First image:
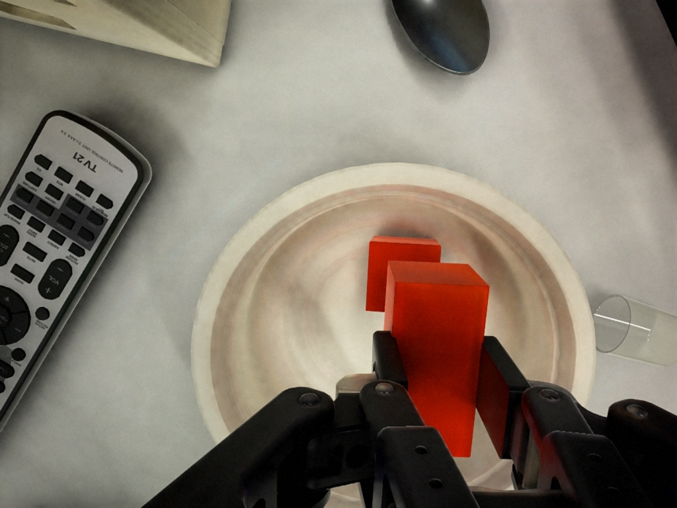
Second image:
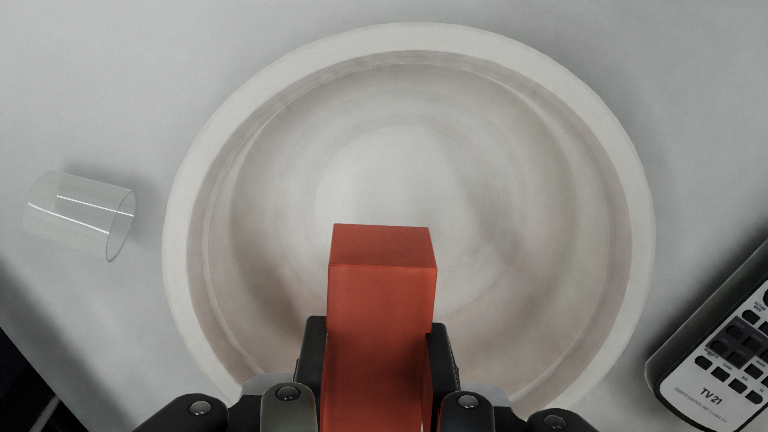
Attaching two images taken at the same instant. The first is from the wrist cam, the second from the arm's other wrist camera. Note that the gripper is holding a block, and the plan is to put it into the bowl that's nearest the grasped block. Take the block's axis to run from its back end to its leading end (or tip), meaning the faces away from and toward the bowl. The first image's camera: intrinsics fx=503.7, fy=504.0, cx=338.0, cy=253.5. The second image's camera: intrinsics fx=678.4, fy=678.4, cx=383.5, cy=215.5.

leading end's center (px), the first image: [421, 339]
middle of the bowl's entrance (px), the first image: [390, 368]
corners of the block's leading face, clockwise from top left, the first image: [387, 260], [468, 263], [452, 413], [377, 410]
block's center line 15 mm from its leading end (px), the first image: [427, 356]
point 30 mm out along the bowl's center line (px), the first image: [396, 407]
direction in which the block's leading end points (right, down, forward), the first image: [0.01, -0.22, 0.98]
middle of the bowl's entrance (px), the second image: [411, 275]
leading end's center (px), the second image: [375, 310]
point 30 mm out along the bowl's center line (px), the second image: [420, 326]
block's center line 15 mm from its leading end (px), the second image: [375, 335]
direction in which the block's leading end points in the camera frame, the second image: [-0.02, -0.37, 0.93]
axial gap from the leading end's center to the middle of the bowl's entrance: 1 mm
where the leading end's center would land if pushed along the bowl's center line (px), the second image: [375, 309]
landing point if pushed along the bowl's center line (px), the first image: [421, 338]

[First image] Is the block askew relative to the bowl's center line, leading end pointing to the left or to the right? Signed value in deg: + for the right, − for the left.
-1

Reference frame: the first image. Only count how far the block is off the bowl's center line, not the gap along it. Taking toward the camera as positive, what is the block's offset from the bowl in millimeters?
9 mm

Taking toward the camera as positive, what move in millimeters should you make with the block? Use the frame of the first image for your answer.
-9 mm
